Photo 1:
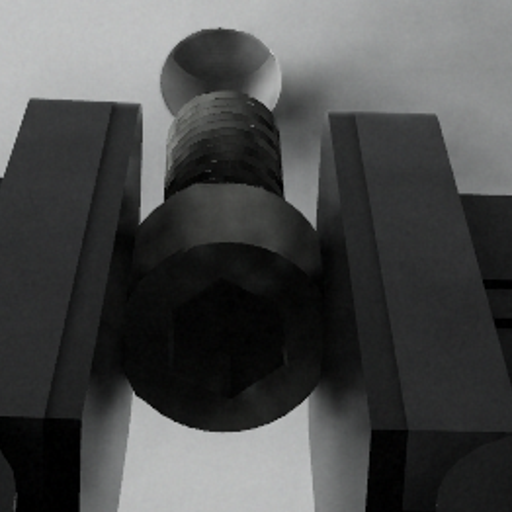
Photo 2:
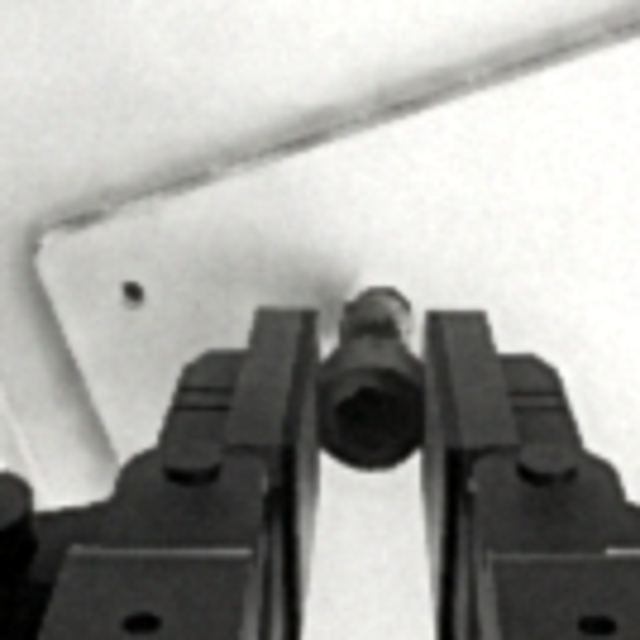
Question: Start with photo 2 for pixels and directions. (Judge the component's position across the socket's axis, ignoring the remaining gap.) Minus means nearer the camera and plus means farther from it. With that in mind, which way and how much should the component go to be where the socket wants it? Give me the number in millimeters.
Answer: +2 mm
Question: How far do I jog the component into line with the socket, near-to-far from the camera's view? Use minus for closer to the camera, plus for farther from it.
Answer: +2 mm
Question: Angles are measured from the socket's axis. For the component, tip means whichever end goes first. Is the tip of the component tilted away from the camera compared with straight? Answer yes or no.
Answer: no
